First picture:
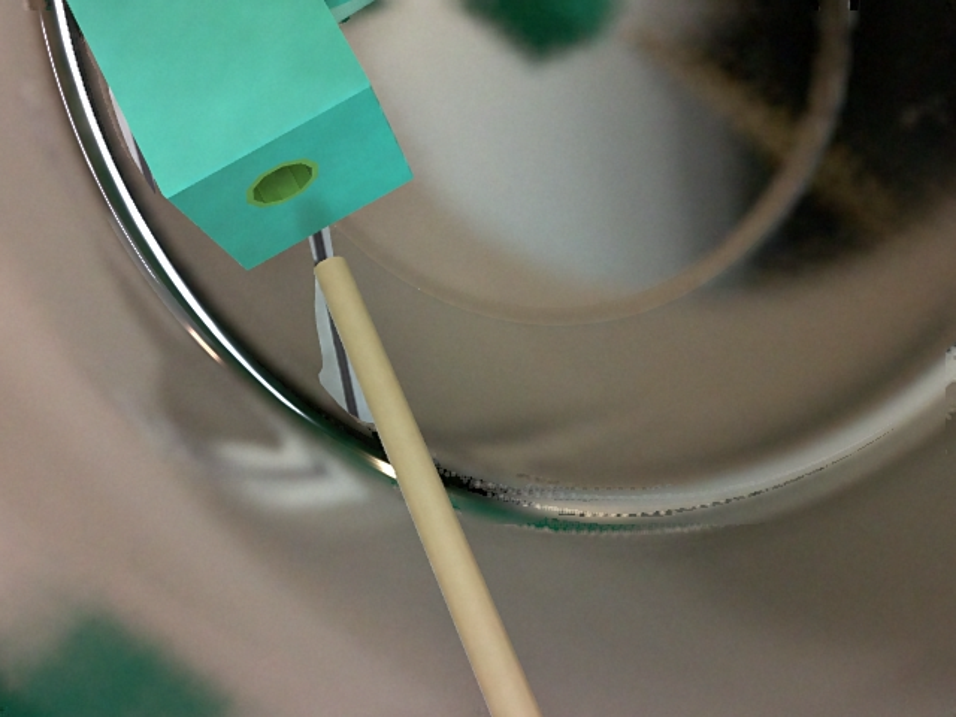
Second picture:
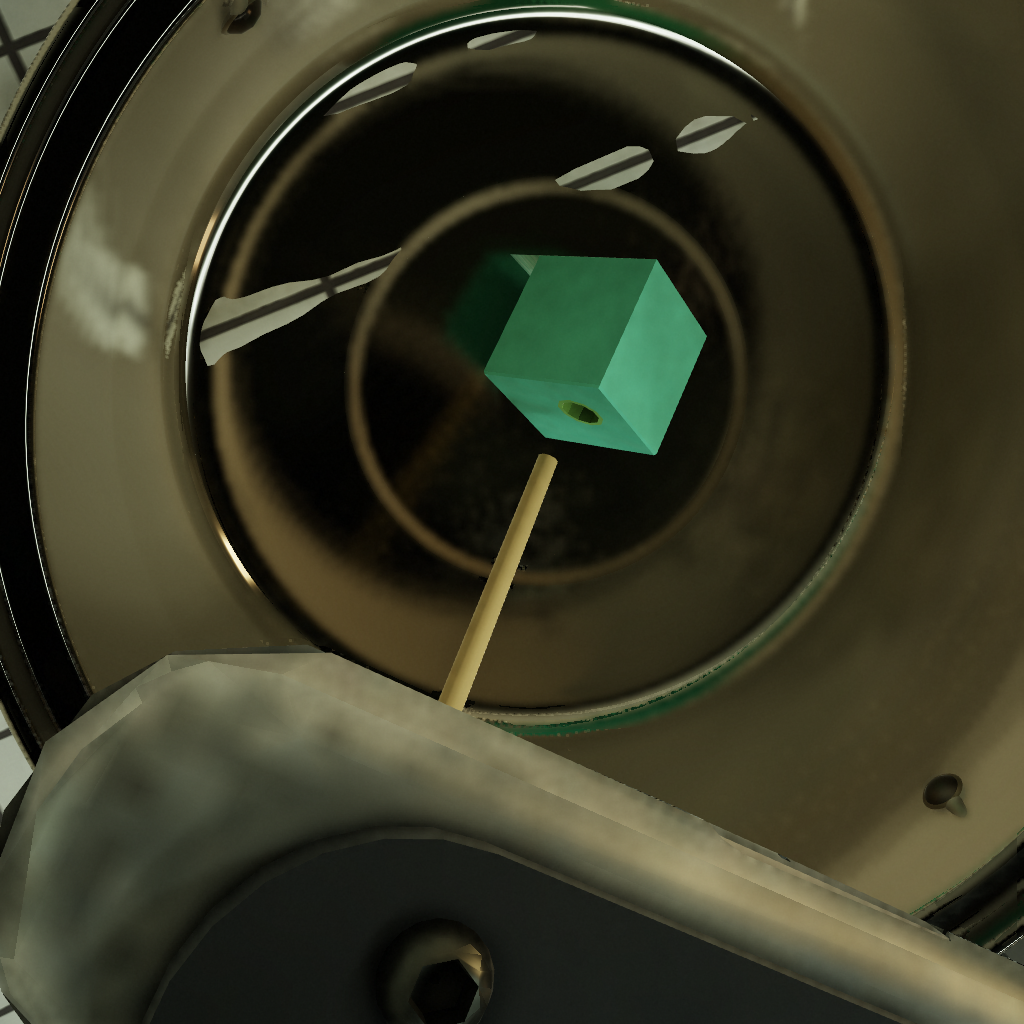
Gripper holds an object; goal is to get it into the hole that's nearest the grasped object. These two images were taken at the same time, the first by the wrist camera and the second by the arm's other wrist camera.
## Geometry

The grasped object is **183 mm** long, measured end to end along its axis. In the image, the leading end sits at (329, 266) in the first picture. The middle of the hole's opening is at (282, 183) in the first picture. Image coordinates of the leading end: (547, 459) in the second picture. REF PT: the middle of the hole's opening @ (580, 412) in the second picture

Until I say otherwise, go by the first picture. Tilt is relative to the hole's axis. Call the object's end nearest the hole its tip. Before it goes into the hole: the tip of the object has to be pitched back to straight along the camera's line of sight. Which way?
Toward the lens

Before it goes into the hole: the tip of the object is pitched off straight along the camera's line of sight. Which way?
Away from the lens

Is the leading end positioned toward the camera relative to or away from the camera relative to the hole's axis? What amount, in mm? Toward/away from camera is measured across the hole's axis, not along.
2.8 mm away

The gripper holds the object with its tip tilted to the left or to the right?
The tip is tilted to the right.
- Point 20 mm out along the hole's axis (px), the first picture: (352, 316)
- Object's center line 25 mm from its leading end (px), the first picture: (401, 439)
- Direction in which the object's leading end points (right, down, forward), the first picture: [-0.39, -0.85, 0.35]
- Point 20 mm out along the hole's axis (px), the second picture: (542, 496)
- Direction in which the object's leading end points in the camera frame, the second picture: [0.35, -0.86, 0.38]
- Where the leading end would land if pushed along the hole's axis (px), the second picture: (569, 411)
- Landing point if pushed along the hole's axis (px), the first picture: (290, 190)
